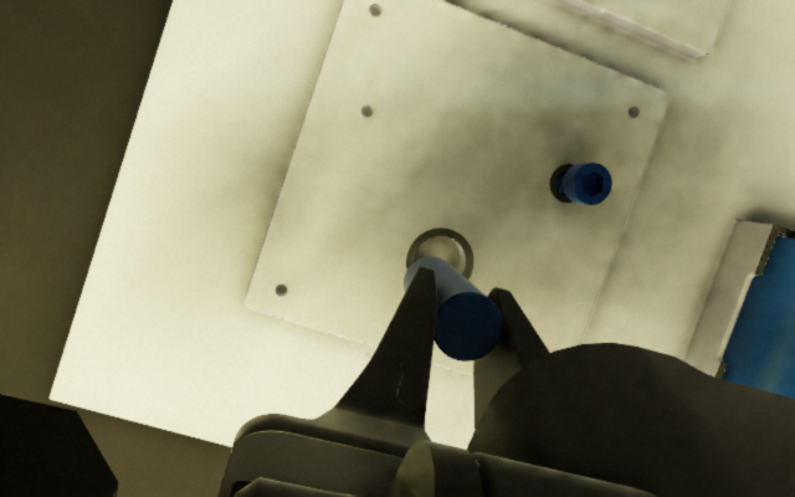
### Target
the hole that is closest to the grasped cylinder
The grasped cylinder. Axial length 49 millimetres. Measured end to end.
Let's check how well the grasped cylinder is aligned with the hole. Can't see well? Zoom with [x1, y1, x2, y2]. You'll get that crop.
[340, 180, 510, 350]
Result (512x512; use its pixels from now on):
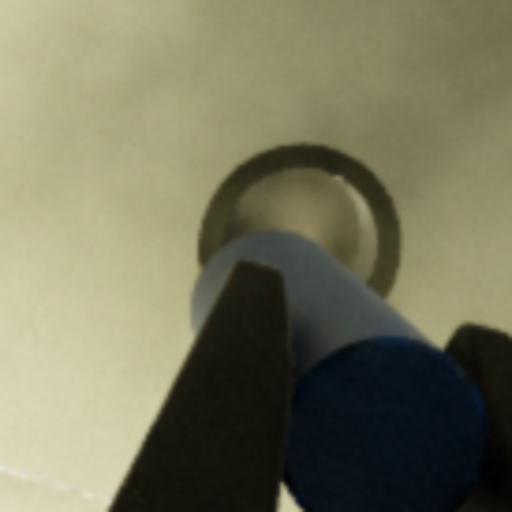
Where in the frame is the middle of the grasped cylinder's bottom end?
[269, 309]
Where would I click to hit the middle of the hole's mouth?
[300, 247]
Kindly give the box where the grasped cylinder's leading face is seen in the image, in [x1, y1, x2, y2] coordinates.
[189, 229, 349, 388]
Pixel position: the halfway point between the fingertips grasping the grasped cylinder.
[328, 330]
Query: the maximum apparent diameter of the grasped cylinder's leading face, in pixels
163 px
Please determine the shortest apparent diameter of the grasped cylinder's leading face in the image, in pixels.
156 px
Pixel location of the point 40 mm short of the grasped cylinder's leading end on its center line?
[358, 412]
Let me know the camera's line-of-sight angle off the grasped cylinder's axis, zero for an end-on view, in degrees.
15.6 degrees
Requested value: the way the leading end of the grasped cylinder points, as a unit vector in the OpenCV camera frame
[-0.13, -0.15, 0.98]
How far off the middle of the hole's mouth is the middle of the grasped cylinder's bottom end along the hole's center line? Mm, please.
Hard to tell when looking along the axis: roughly 7 to 29 mm. A look from the side would settle it.
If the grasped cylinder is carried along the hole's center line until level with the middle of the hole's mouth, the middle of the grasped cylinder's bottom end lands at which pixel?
[240, 283]
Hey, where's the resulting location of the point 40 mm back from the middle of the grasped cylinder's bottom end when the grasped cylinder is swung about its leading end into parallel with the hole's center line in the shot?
[367, 395]
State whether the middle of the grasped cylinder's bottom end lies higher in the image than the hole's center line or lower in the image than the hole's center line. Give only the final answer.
Lower
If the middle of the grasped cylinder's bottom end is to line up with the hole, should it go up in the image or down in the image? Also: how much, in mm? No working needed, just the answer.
Up, 3.7 mm
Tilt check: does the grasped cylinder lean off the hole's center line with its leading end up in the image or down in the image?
Up
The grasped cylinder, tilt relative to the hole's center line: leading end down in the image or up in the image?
Up
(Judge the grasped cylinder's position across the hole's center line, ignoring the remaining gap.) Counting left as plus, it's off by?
6.6 mm
